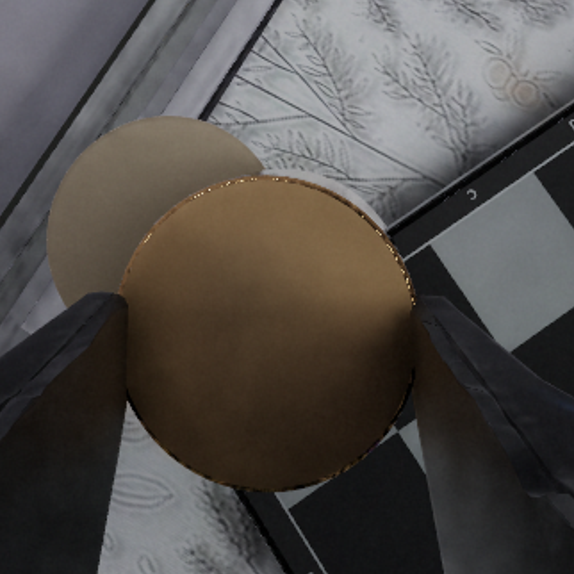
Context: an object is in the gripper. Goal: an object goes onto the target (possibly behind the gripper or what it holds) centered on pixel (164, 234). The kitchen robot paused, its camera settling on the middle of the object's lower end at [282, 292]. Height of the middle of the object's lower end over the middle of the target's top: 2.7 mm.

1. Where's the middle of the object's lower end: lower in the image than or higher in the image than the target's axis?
lower
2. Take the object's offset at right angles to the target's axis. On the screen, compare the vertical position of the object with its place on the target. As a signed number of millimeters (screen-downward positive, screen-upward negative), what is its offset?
+9.8 mm
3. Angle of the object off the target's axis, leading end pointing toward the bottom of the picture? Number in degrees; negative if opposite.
-5
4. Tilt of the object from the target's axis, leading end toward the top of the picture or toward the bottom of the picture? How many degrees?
up, 5 deg
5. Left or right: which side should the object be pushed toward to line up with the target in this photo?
left
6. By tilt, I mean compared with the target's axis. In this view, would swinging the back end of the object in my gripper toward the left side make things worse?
Yes
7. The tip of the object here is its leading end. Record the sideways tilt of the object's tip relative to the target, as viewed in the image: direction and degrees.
Right, 3°
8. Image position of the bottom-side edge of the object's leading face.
[283, 420]
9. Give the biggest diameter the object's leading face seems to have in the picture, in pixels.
252 px
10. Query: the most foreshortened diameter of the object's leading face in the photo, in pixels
243 px
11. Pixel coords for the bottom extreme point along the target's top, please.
[161, 361]
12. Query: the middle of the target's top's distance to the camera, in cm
18.3 cm
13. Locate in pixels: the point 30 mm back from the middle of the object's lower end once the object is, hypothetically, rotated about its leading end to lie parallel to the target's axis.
[277, 304]
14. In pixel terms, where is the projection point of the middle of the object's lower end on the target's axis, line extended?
[162, 234]
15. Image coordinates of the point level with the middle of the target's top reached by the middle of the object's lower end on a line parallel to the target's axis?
[283, 291]
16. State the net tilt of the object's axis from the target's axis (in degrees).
6 deg
